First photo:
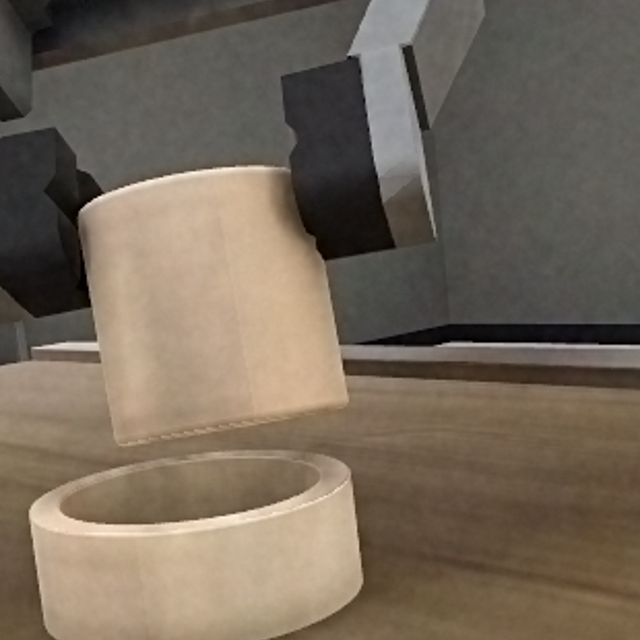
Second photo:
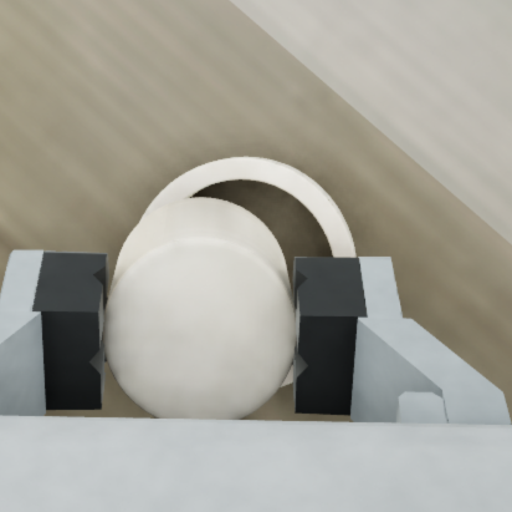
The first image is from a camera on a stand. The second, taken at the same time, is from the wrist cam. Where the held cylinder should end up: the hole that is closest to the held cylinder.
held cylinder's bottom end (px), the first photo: x=233, y=427
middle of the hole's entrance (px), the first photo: x=191, y=487
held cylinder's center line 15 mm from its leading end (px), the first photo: x=213, y=308
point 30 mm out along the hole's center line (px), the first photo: x=161, y=247
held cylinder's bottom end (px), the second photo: x=201, y=281
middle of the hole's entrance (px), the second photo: x=240, y=275
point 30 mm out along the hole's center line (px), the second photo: x=227, y=294
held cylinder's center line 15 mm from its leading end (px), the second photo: x=200, y=307
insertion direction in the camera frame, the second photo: [0.09, 0.06, 0.99]
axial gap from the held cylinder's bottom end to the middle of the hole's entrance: 7.2 mm
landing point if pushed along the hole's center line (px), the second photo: x=205, y=276
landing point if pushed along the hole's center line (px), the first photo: x=240, y=483
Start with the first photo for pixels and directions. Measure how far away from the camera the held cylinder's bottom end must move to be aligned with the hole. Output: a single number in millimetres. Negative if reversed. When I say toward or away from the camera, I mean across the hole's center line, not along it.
1.0
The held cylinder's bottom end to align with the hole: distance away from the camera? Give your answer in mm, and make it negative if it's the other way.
1.0
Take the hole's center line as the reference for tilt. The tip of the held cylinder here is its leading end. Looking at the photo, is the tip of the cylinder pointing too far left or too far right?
It's pointing too far right.
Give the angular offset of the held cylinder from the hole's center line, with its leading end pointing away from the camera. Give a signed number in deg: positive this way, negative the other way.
-11
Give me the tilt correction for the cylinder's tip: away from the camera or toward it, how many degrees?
Away from the camera, 11°
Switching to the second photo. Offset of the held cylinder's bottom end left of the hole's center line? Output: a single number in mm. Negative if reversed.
6.2
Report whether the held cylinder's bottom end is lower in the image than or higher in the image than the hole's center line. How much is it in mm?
0.4 mm lower
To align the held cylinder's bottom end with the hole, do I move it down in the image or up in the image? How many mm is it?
0.4 mm up
